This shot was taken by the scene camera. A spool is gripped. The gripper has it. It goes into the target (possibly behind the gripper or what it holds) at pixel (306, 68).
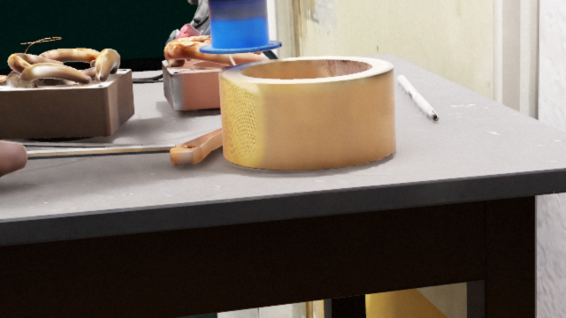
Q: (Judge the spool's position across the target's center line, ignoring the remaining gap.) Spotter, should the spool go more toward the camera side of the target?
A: Yes
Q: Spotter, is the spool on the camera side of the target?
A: No
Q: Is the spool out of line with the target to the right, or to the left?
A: left
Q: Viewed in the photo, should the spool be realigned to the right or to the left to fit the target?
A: Right
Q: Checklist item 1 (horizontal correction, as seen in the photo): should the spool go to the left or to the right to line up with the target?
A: Right
